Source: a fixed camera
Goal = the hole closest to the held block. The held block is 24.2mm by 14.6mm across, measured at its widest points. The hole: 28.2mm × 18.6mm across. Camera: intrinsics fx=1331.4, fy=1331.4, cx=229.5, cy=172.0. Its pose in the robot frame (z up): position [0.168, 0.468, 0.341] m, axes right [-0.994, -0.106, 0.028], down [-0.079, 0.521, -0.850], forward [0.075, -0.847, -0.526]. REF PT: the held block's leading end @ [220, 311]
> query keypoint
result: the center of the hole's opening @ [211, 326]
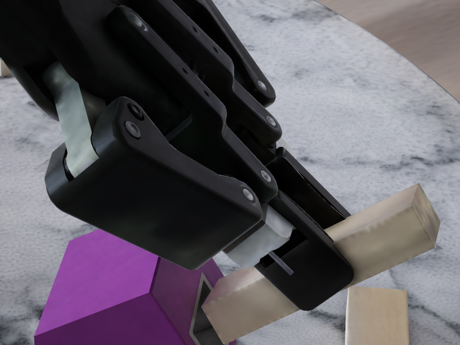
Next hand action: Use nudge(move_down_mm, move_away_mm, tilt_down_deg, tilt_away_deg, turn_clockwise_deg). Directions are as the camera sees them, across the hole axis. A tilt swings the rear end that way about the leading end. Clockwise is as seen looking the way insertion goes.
nudge(3.5, 1.3, 5, 1, -16)

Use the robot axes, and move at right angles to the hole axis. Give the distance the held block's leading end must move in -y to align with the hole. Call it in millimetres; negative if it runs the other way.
-0.8

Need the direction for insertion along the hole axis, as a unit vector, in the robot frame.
[0.87, 0.00, -0.50]

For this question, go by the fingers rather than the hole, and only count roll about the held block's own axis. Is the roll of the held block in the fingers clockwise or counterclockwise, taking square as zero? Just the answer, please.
clockwise

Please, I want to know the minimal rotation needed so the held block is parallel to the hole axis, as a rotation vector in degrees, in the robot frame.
[-1, -4, -2]

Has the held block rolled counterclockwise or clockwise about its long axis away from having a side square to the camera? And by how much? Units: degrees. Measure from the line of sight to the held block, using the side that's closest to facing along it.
14° counterclockwise

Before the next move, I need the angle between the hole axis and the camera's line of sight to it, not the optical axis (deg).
68

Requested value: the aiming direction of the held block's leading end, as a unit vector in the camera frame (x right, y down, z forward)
[-0.84, 0.43, 0.33]

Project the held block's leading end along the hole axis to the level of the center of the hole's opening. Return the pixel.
[206, 316]

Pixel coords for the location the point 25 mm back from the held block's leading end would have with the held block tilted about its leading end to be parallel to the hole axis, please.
[289, 286]
